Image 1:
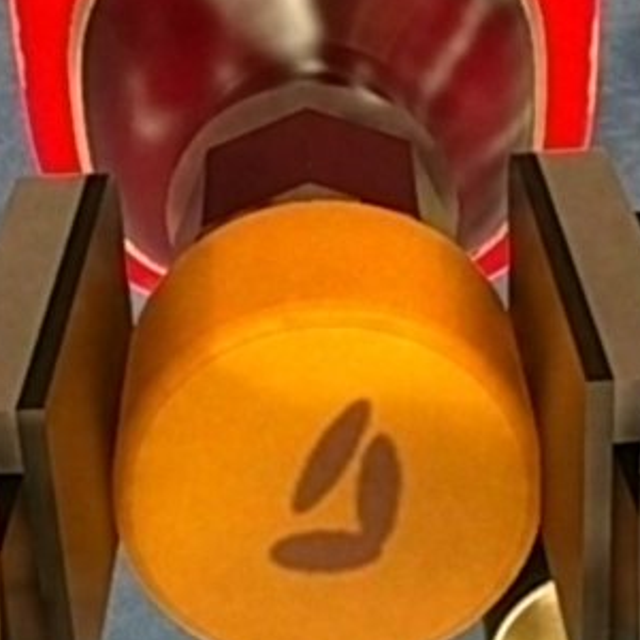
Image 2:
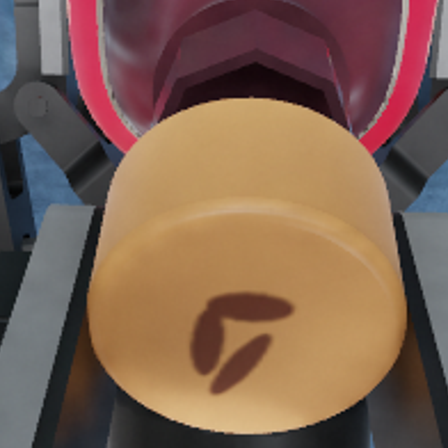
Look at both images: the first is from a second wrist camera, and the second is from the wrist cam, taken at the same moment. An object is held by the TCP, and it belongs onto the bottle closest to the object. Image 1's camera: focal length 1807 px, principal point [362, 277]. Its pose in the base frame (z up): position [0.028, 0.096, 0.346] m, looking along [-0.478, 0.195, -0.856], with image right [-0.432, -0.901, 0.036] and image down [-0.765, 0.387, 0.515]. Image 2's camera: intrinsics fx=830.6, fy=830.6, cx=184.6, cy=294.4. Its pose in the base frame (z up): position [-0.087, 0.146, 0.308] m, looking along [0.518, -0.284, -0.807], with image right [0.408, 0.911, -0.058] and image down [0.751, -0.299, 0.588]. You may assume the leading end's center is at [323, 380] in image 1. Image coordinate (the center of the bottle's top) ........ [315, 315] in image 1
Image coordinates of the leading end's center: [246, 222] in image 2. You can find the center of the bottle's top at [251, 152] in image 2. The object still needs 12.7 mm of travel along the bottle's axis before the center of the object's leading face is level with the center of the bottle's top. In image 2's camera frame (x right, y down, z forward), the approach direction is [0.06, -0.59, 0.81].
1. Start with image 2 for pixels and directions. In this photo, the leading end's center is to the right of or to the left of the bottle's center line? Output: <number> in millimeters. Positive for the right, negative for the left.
-0.6
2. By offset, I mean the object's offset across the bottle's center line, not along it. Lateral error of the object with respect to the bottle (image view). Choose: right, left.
Left
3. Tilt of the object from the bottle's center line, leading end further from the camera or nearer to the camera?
Nearer
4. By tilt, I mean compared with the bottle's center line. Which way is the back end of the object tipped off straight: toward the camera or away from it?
The back end is tipped away from the camera.
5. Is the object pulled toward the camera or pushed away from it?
pushed
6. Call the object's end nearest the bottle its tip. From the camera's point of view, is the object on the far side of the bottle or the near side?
The far side
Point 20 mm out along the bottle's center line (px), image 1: [319, 459]
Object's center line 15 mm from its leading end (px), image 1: [328, 482]
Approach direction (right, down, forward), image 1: [-0.04, -0.51, 0.86]
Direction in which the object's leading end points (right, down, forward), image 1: [-0.04, -0.43, 0.90]
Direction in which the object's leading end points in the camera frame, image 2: [0.07, -0.67, 0.74]
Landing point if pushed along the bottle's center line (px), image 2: [246, 167]
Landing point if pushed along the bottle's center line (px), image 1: [321, 294]
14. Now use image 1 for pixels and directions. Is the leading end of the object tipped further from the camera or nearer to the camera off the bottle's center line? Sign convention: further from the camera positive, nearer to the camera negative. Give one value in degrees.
6
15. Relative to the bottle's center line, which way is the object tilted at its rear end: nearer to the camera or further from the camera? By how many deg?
Nearer, 6°
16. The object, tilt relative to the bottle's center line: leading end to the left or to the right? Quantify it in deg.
0°
